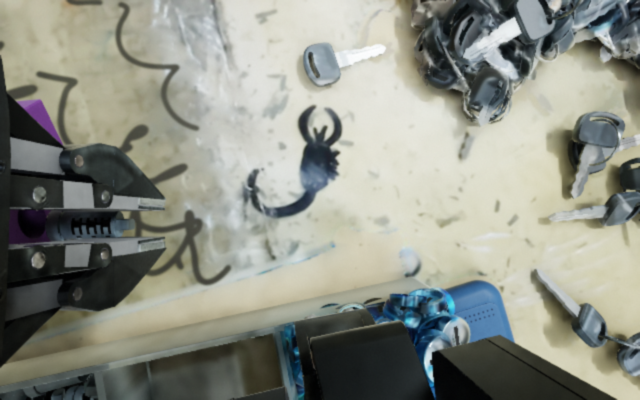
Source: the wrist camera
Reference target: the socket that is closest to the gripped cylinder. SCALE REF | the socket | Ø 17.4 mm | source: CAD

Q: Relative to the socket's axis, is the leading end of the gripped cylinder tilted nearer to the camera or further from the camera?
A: Nearer

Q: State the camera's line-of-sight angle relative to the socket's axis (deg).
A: 56°

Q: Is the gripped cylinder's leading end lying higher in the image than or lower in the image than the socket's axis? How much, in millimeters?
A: Lower, 3.8 mm

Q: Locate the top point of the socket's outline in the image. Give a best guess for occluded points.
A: [30, 199]

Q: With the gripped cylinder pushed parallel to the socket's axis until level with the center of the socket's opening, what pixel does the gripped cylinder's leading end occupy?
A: [27, 228]

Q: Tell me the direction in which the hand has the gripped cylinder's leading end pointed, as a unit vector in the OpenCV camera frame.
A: [-0.99, 0.00, -0.17]

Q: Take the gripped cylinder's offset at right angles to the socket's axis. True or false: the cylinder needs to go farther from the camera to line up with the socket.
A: True

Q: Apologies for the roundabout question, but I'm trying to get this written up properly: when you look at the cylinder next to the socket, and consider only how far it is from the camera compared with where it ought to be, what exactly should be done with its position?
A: Move it farther from the camera

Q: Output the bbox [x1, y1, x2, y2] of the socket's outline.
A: [17, 199, 46, 238]

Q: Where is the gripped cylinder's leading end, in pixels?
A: [54, 225]

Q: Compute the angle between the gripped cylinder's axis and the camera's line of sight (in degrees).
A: 63°

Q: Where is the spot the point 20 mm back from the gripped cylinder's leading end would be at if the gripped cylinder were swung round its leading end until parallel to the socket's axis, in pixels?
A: [102, 219]

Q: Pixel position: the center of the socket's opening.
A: [32, 219]

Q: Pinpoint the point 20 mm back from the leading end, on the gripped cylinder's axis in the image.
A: [105, 224]

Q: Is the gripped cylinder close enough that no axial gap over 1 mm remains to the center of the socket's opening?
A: No
